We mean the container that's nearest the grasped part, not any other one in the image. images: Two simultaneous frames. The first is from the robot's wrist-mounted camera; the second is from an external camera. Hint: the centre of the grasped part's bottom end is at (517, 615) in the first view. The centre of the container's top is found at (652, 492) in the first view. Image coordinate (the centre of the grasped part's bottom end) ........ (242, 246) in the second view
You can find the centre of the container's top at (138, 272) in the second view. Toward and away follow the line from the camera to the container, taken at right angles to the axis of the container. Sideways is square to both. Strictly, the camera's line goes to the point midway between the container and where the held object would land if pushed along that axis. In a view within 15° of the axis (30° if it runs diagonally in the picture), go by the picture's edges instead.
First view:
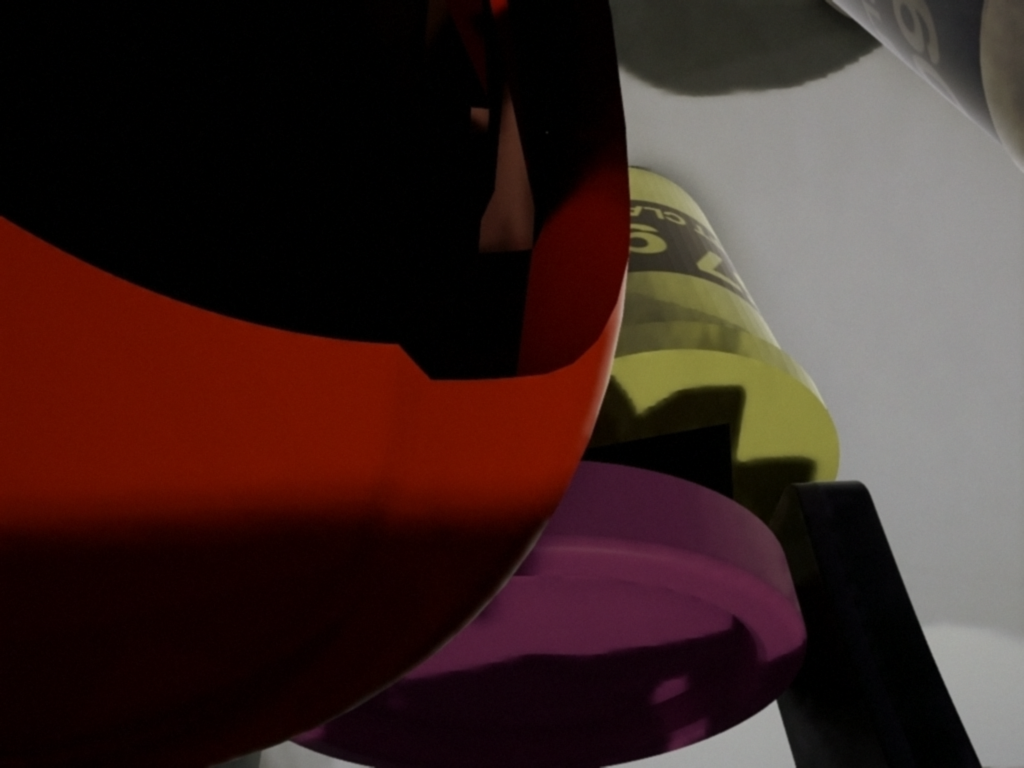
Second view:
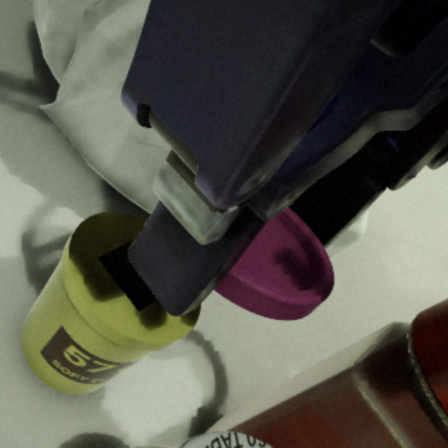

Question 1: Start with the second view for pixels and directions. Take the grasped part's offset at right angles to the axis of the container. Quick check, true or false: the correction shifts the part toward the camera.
True
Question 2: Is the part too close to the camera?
No.
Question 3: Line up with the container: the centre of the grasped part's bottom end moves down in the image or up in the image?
up
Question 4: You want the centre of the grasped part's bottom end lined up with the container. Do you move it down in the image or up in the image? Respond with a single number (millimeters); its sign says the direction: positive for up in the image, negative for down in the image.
15.2
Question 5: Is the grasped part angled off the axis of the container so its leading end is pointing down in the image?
yes
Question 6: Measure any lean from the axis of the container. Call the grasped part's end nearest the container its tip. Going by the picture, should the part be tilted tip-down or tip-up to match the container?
tip-up
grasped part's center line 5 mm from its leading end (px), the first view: (519, 666)
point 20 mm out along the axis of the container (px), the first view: (685, 634)
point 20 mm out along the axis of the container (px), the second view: (175, 233)
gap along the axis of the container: 23.3 mm
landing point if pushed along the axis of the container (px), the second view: (194, 287)
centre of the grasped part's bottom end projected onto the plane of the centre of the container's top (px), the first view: (505, 441)
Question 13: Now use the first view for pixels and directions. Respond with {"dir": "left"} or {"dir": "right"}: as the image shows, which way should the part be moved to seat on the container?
{"dir": "right"}
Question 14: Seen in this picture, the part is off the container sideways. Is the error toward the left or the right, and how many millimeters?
Toward the left, 16.4 mm
